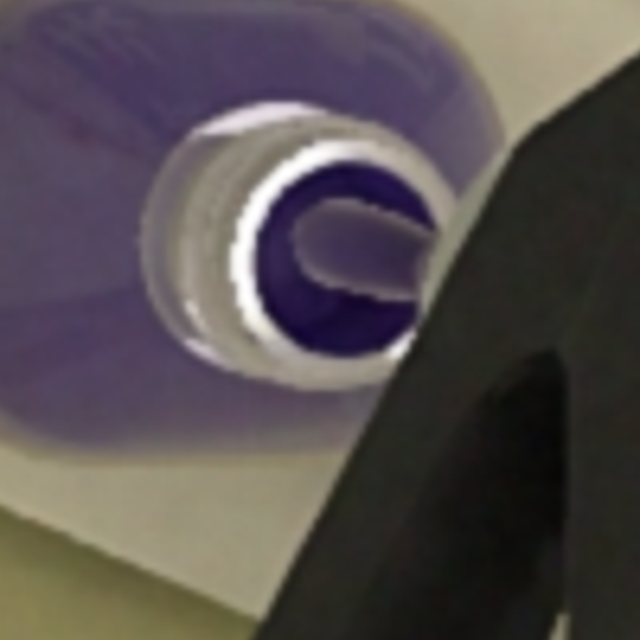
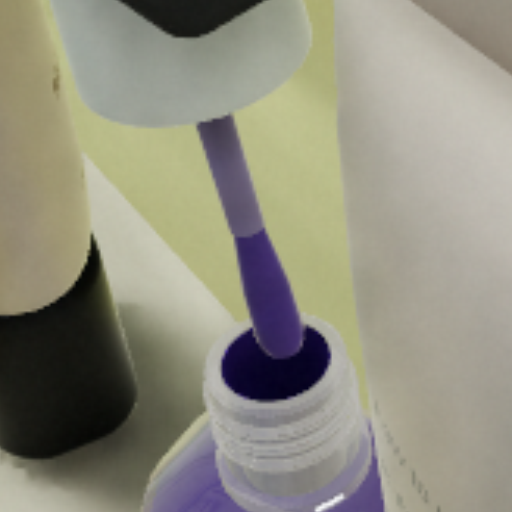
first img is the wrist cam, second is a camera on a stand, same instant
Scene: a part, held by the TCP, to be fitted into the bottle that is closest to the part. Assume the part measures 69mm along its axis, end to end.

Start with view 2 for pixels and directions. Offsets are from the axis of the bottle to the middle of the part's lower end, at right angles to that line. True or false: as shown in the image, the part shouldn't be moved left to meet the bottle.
False
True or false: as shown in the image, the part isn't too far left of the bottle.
True
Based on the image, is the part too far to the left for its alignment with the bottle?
No
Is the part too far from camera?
No
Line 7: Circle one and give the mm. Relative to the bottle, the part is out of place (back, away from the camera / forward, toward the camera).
Forward, toward the camera, 3 mm
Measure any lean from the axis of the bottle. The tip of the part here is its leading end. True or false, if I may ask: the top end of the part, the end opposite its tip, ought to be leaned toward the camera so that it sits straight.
True
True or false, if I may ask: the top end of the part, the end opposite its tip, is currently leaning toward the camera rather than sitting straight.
False
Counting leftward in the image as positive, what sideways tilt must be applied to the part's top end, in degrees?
-4.4°
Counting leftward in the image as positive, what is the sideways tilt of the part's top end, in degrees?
4.4°
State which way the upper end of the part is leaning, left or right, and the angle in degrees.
Left, 4.4 degrees
